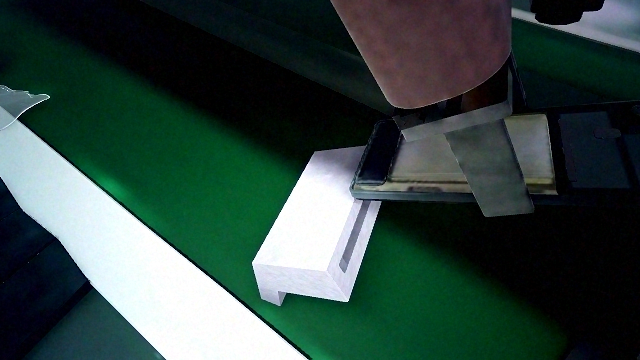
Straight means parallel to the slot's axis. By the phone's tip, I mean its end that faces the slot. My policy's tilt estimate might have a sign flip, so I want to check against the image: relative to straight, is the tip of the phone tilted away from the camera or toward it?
The tip is tilted toward the camera.
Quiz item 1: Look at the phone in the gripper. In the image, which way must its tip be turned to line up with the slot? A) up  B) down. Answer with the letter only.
B
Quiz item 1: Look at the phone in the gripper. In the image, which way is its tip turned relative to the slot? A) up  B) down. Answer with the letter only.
A
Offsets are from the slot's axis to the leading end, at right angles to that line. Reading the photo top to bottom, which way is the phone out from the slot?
Toward the top
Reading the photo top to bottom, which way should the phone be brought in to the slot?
Toward the bottom
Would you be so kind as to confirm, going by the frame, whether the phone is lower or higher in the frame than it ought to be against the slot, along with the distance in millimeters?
Higher, 41 mm
